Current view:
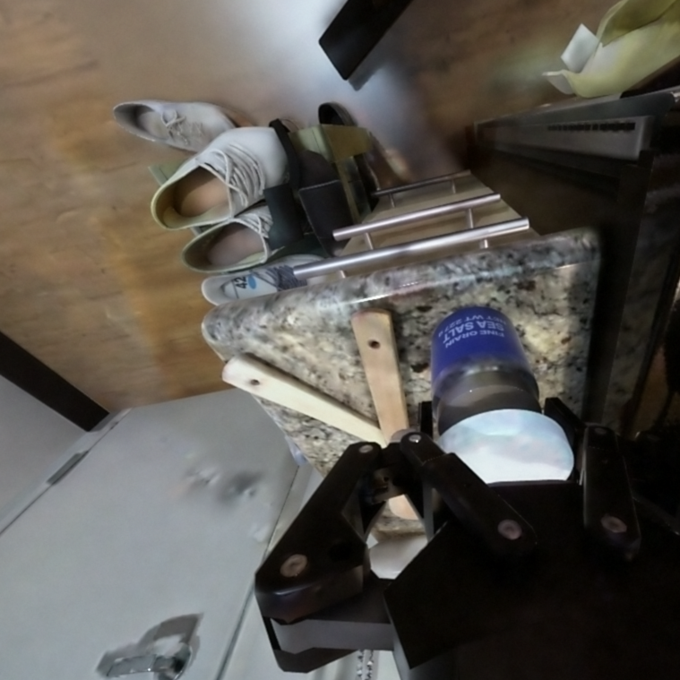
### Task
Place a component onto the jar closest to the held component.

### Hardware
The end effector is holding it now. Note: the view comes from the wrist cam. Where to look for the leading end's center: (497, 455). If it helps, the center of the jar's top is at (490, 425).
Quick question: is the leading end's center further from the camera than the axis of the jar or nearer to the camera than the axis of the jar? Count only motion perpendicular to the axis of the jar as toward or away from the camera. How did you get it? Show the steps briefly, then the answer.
Leading end at (497, 455), jar at (490, 425)
Gap along the axis ≈ 22.7 mm
Pushed straight on, it lands at (490, 420)
Its miss has a component of 4.6 px nearer to the camera
Scale that way ≈ 1.2 px/mm
Offset = 4.6 / 1.2 = 3.8 mm
Final answer: Nearer

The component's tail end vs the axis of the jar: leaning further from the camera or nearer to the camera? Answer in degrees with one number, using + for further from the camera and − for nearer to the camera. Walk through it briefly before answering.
If it were straight, the component would be seen about 56° from end-on
It's seen about 57° from end-on
Its tail end leans 57 - 56 = 1° further from the camera, so its leading end points nearer to the camera
Final answer: +1
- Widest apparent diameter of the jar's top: 107 px
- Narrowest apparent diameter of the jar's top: 70 px
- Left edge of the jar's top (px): (438, 436)
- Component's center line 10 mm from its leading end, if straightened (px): (502, 474)
